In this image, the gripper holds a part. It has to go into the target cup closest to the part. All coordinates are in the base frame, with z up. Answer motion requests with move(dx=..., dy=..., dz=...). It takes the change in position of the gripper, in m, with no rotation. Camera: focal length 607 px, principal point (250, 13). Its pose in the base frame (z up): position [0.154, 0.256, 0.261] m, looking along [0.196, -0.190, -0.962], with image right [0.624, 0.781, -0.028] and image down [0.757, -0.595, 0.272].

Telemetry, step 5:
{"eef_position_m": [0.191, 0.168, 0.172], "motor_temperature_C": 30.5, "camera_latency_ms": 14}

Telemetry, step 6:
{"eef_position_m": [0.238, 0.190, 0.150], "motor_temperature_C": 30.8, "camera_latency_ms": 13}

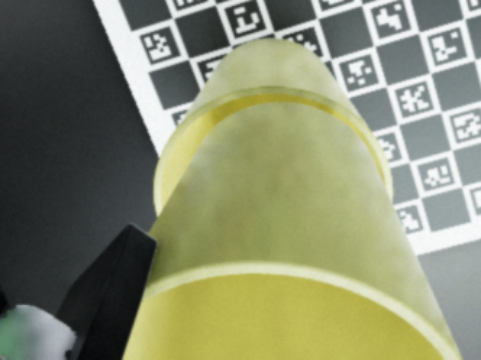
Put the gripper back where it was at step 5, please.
move(dx=-0.047, dy=-0.022, dz=0.022)
